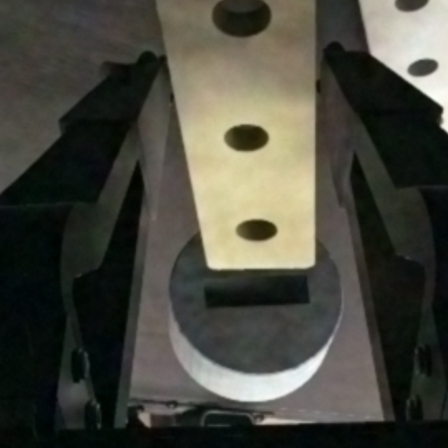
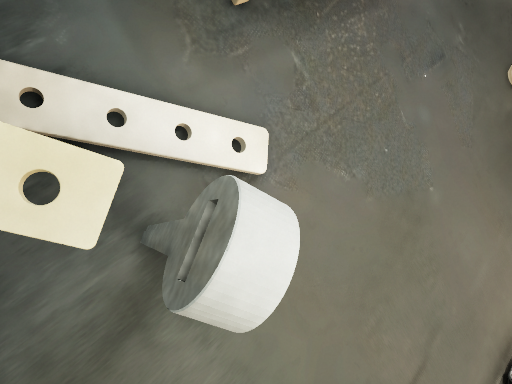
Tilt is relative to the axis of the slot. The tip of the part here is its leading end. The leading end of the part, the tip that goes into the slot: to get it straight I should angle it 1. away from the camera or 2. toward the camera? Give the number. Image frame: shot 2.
1
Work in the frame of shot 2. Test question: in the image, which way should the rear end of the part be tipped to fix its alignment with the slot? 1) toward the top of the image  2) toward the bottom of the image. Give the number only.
1
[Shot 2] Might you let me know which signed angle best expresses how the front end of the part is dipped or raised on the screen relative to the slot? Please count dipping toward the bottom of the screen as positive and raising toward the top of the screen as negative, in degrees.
-7.6°
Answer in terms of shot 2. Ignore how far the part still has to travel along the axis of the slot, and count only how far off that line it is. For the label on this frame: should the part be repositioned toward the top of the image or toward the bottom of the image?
Top
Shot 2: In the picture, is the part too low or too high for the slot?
It's too low in the picture.
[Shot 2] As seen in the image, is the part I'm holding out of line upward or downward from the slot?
downward
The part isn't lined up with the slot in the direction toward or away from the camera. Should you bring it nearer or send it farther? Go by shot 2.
Farther
